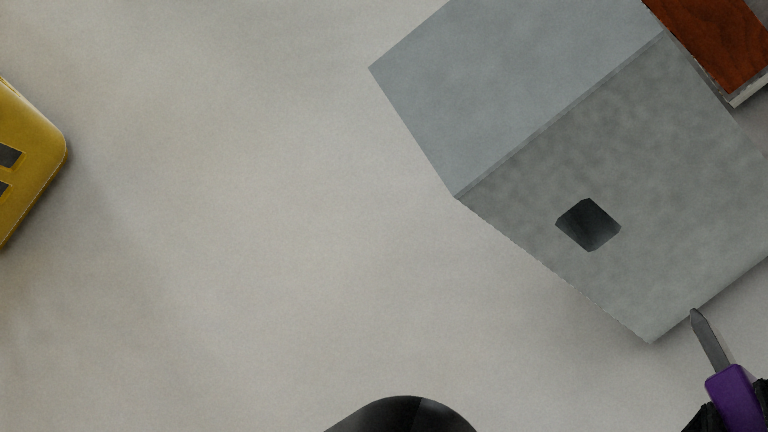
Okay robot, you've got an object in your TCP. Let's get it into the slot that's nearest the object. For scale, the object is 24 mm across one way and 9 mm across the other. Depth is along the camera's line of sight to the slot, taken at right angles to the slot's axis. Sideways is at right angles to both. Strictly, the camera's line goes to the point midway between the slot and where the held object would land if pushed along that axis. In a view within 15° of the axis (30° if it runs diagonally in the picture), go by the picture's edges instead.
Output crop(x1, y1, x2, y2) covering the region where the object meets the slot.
crop(378, 40, 768, 430)
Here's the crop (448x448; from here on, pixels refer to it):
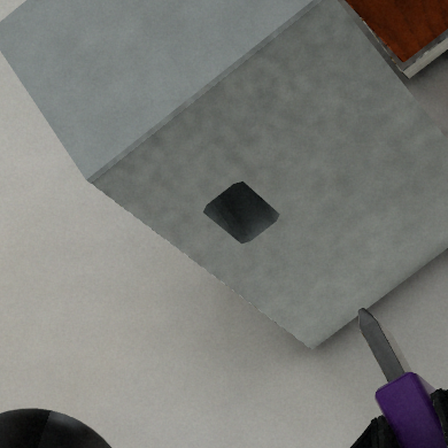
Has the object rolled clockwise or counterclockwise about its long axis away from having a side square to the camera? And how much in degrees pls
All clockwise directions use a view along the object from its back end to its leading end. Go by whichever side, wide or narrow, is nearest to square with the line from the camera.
8.1 deg counterclockwise
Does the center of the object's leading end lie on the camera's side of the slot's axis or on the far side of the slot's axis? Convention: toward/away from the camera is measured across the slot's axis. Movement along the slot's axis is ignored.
Camera's side
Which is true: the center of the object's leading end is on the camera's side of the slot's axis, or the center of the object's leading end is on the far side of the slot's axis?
Camera's side
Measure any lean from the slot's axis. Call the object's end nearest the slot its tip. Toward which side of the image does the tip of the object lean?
Right
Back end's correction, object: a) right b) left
a
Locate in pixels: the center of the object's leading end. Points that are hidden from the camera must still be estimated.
(366, 313)
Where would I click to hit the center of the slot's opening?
(242, 213)
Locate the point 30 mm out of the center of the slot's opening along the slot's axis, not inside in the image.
(324, 329)
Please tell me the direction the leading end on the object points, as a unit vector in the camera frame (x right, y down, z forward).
[-0.36, -0.79, 0.49]
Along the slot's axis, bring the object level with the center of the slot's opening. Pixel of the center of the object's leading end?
(274, 186)
